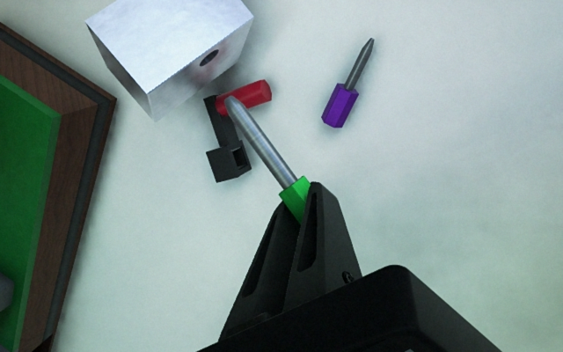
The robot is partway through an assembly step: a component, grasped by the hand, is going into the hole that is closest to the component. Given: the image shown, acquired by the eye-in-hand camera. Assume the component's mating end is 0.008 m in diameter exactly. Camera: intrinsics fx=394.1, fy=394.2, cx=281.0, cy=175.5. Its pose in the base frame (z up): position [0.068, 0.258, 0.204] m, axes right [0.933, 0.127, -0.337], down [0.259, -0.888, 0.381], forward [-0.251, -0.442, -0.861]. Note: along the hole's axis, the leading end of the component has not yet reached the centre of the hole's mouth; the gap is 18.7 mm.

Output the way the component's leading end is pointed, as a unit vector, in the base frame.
[-0.76, 0.64, -0.11]

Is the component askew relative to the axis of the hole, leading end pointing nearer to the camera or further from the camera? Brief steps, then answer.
If it were straight, the component would be seen about 82° from end-on
It's seen about 77° from end-on
Its rear end leans 82 - 77 = 5° nearer to the camera, so its leading end points further from the camera
Final answer: further

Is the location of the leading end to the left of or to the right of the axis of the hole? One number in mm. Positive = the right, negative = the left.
-5.0

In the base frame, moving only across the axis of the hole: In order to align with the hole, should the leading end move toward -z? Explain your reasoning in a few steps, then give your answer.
Move to the right ≈ 5.0 mm, along [0.56, 0.68, -0.47]
Move further from the camera ≈ 1.0 mm, along [-0.30, -0.36, -0.88]
z: 5.0 × -0.47 + 1.0 × -0.88 = -3.2 mm
Final answer: yes

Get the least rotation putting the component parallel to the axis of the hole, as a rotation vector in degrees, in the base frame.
[4, 5, 1]
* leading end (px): (227, 98)
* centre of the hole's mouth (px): (209, 58)
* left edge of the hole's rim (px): (199, 66)
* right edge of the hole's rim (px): (218, 49)
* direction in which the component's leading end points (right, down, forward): [-0.59, -0.81, 0.00]
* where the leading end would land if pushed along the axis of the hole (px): (200, 65)
